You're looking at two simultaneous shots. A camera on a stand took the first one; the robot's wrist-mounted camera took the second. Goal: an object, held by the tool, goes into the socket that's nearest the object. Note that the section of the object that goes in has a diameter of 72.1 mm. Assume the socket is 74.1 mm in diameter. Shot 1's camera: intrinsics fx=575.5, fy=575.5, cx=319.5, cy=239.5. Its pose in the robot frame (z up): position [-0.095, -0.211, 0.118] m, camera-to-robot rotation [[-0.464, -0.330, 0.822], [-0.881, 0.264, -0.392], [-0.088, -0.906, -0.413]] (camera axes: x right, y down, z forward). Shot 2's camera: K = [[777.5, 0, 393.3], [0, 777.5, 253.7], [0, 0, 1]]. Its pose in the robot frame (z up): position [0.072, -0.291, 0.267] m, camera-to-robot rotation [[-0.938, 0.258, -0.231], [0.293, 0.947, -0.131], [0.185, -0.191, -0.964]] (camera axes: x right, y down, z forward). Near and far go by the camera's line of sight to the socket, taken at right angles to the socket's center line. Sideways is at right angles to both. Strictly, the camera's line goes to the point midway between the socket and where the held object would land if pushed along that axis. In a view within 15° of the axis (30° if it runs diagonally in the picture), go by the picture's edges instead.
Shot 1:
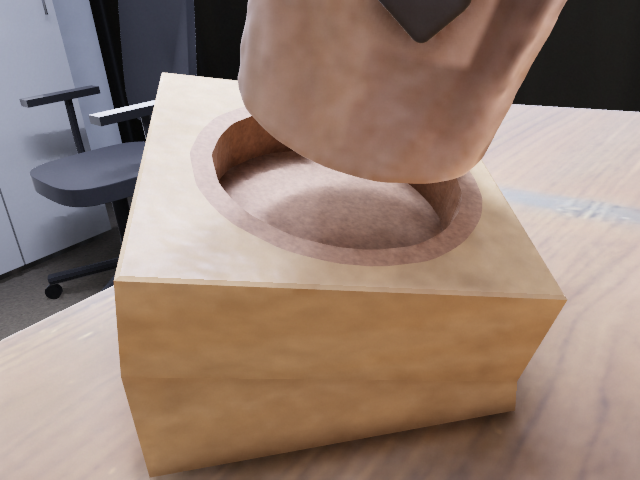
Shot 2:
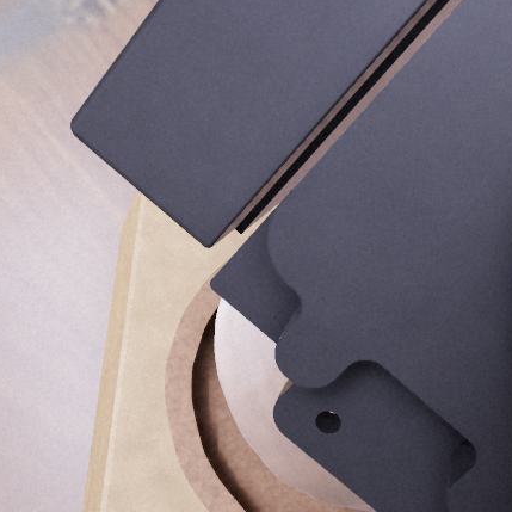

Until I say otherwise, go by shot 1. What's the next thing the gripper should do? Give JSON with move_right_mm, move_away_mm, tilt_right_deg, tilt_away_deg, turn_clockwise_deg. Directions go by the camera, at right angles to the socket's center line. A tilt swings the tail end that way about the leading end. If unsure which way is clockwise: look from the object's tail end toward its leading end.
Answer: {"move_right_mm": -2.9, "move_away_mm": -3.8, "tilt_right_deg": -5, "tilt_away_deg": 3, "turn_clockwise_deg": 0}
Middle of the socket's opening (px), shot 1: (338, 167)
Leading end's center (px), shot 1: (363, 106)
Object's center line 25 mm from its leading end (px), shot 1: (391, 20)
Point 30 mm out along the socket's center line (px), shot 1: (360, 71)
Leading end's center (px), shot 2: (356, 356)
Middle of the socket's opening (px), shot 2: (336, 391)
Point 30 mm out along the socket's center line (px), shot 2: (389, 361)
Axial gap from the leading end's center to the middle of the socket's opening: 19 mm
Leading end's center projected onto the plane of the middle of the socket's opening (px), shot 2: (325, 375)
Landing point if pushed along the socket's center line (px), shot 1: (350, 163)
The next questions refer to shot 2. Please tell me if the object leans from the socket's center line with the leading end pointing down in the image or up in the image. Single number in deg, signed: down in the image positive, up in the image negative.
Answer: 0
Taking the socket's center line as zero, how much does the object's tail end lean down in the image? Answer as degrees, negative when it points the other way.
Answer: 0
